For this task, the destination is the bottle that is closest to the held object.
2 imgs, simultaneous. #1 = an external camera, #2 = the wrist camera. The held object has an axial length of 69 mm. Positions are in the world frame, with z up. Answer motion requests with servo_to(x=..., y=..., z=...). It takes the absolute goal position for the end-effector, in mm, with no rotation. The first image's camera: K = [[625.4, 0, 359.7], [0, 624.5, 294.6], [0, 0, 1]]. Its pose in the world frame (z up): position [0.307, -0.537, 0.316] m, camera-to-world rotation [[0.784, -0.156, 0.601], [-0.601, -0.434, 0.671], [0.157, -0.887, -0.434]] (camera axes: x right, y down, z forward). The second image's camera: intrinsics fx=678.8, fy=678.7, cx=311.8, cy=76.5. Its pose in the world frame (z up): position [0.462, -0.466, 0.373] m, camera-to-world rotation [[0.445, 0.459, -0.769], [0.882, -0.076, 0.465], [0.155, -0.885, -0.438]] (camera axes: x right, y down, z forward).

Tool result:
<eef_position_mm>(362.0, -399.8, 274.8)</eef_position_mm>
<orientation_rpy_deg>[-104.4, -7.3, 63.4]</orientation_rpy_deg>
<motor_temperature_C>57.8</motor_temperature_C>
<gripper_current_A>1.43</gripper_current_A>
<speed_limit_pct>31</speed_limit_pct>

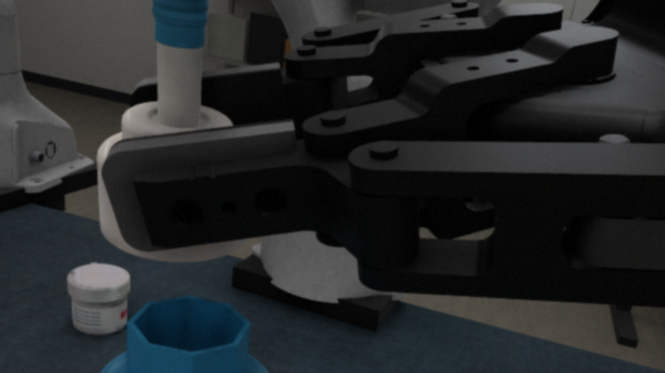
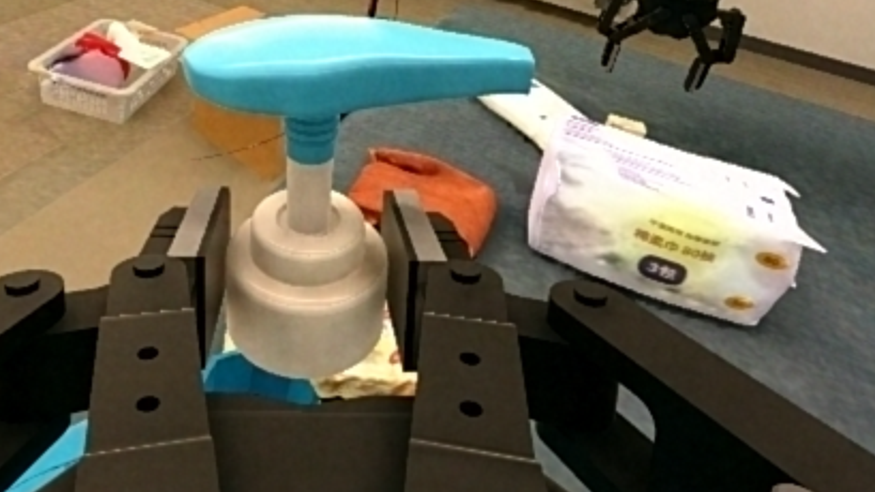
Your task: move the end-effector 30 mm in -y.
servo_to(x=362.0, y=-429.8, z=274.8)
